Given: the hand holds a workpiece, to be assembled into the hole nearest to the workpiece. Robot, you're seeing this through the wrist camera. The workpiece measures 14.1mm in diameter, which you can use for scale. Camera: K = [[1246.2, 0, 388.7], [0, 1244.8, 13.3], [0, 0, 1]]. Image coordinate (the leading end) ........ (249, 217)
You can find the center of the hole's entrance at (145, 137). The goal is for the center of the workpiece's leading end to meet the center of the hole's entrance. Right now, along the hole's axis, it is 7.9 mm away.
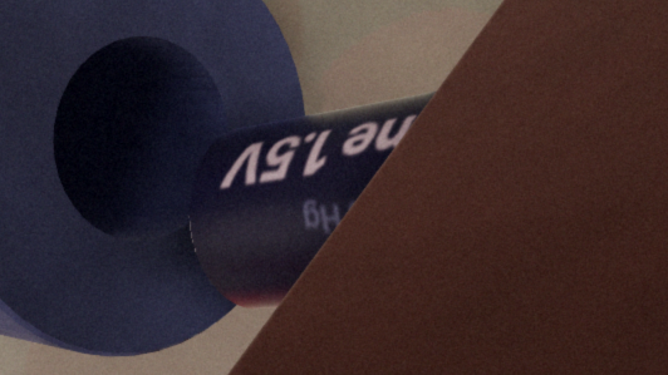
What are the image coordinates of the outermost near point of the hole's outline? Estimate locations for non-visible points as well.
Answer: (53, 133)

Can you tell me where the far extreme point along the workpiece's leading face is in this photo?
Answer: (308, 218)

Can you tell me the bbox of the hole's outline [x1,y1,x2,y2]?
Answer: [53, 36, 228, 240]

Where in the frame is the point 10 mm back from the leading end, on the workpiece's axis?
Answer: (348, 204)

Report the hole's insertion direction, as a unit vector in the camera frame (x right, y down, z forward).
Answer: [-0.69, 0.08, 0.72]

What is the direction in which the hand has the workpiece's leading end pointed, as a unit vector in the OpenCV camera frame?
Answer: [-0.80, 0.19, 0.57]

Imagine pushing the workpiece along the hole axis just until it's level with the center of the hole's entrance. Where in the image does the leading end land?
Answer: (191, 213)

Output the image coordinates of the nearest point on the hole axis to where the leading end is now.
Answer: (202, 137)

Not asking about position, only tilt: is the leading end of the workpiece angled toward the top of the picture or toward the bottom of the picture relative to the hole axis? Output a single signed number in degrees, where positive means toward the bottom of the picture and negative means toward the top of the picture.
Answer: 7.6

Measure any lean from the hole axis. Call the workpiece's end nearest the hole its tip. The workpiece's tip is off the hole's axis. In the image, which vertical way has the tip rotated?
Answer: Down

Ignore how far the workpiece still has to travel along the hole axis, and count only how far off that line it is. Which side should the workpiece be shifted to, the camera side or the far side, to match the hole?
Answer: The camera side, 5 mm.

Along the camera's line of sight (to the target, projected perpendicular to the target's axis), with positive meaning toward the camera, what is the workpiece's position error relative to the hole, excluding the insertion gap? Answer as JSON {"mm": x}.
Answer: {"mm": -5}

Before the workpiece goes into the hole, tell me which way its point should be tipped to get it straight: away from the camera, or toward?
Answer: Away
